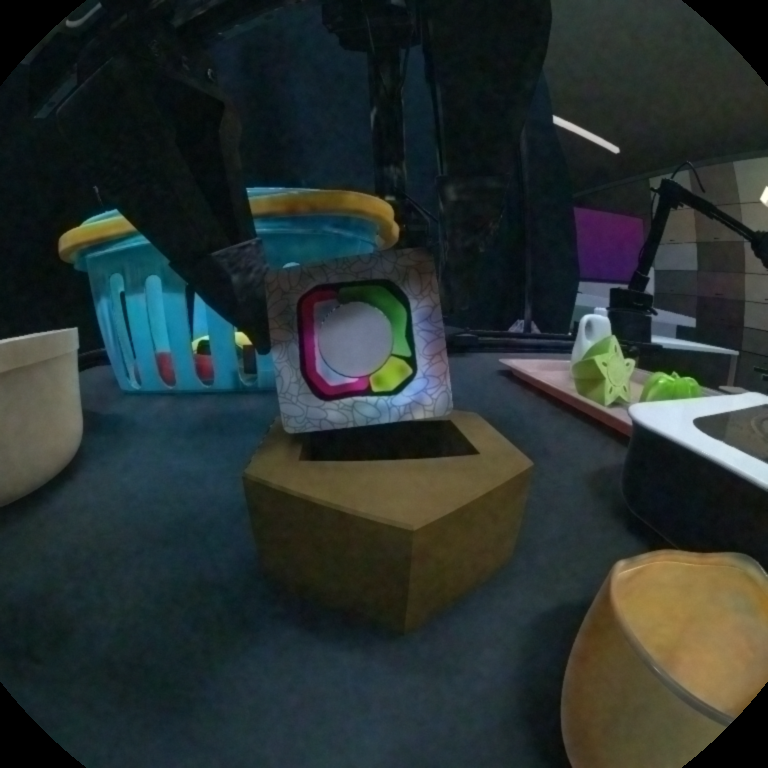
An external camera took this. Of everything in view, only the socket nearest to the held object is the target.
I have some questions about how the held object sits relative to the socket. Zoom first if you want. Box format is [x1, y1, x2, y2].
[290, 200, 620, 530]
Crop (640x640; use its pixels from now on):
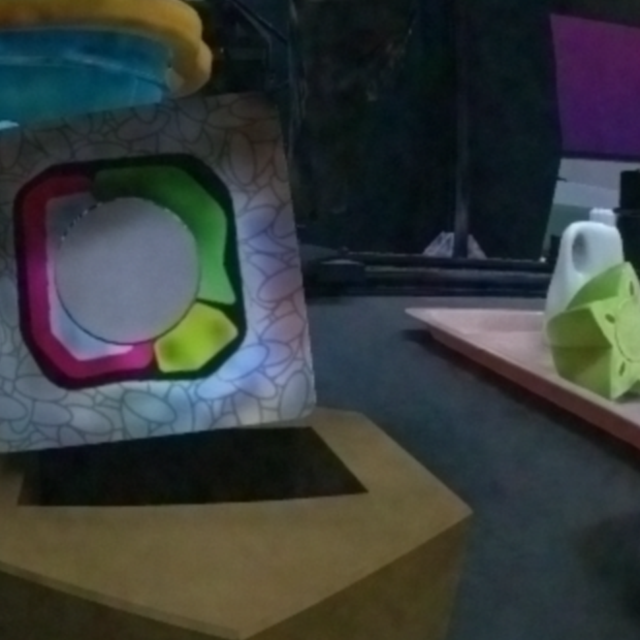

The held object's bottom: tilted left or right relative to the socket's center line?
Right

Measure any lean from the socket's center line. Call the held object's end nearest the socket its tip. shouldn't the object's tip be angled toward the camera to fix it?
no

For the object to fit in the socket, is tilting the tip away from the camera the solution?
Yes

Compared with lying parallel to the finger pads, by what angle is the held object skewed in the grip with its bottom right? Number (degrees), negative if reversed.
0

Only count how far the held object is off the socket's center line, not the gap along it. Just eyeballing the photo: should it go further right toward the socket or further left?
It should go further right.

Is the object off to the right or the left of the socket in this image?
The left

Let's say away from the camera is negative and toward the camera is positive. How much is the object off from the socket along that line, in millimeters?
-3.4 mm

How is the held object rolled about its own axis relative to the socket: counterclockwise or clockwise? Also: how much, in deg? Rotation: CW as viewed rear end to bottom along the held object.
7° clockwise

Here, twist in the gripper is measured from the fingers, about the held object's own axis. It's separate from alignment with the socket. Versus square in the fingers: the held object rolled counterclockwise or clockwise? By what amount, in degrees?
8° counterclockwise

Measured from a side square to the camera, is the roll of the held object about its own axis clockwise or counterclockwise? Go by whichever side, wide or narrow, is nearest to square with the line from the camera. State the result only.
Clockwise
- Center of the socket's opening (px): x=186, y=461
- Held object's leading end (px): x=155, y=420
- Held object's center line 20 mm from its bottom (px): x=134, y=260
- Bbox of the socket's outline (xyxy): [15, 425, 371, 507]
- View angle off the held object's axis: 80°
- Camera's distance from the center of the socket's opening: 7.9 cm
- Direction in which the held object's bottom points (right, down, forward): [0.13, 0.99, 0.08]
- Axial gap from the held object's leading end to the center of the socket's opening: 4.1 mm
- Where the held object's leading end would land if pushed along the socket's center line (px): x=155, y=451
